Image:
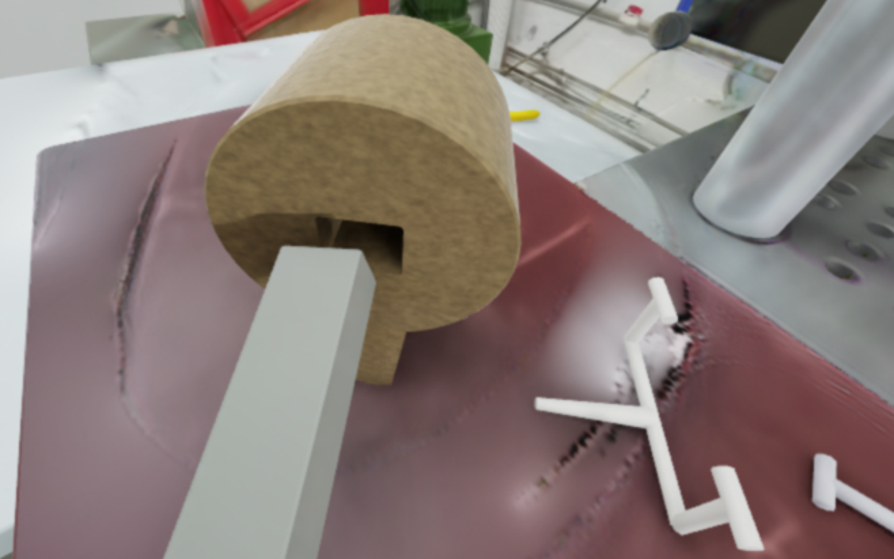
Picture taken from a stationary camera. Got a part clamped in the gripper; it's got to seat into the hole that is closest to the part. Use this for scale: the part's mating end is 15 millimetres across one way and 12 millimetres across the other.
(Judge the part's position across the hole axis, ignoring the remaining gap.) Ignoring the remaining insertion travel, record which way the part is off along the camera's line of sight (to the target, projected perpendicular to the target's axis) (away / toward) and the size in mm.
Toward, 2.2 mm

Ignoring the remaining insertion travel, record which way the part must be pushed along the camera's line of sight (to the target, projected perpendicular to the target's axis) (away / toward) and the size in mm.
Away, 2.2 mm

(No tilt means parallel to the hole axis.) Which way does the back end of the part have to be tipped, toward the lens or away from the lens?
Toward the lens

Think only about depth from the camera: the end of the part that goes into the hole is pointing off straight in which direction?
Toward the camera

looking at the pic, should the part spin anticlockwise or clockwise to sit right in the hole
clockwise

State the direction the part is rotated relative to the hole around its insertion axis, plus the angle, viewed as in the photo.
counterclockwise, 8°

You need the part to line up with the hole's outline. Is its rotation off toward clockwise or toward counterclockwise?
It's off toward counterclockwise.

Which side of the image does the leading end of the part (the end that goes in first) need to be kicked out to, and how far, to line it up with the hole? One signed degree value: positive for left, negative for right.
-3°

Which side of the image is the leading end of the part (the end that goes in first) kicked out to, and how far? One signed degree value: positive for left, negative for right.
3°

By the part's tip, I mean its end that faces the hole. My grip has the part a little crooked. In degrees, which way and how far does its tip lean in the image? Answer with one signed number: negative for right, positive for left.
3°

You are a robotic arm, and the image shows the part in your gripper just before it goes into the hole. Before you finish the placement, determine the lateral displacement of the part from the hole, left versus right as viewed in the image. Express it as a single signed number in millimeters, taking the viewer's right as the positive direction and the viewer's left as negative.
-4.3 mm

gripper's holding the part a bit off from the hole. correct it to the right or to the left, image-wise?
to the right

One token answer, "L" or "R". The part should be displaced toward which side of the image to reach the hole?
R
